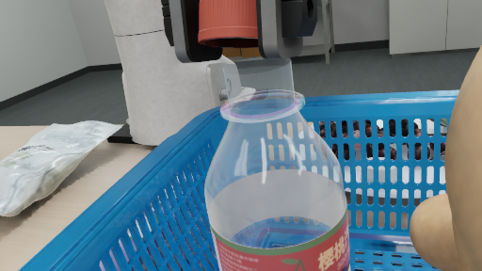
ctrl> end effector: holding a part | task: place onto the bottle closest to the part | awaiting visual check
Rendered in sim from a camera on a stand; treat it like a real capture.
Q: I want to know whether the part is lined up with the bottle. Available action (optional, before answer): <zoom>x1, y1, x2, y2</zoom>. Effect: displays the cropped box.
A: <zoom>130, 0, 330, 200</zoom>
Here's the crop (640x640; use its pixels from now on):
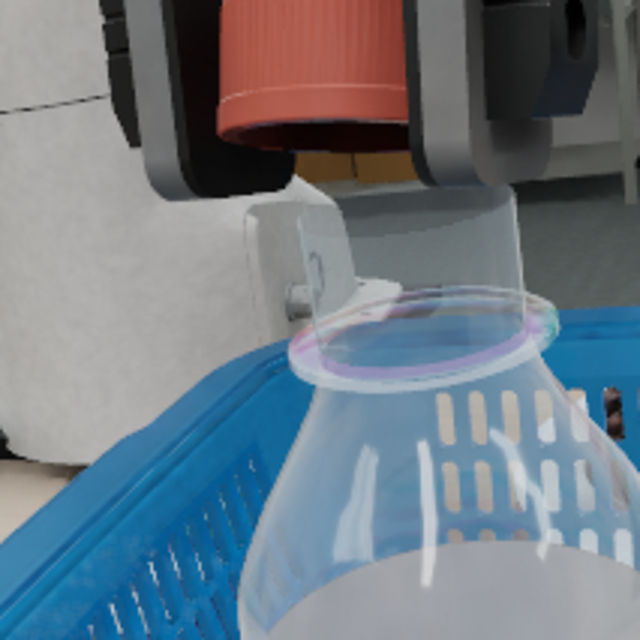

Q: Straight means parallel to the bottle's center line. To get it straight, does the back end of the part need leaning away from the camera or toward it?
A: Toward the camera

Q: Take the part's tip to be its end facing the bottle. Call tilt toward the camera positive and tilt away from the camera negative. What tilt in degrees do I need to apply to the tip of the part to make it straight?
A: -18°

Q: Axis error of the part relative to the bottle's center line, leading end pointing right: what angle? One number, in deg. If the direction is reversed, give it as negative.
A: -9

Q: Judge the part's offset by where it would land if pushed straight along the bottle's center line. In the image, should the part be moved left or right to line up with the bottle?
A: Right

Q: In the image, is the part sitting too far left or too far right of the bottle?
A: Left
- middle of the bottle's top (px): (421, 328)
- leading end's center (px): (347, 138)
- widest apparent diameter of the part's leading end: 257 px
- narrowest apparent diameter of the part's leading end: 36 px
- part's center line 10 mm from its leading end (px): (347, 47)
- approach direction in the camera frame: [0.15, 0.91, 0.39]
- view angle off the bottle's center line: 71°
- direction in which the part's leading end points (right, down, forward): [-0.01, 1.00, 0.10]
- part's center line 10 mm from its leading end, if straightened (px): (332, 46)
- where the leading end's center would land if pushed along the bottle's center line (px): (376, 327)
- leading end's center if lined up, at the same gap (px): (394, 135)
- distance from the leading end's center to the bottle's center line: 6.0 mm
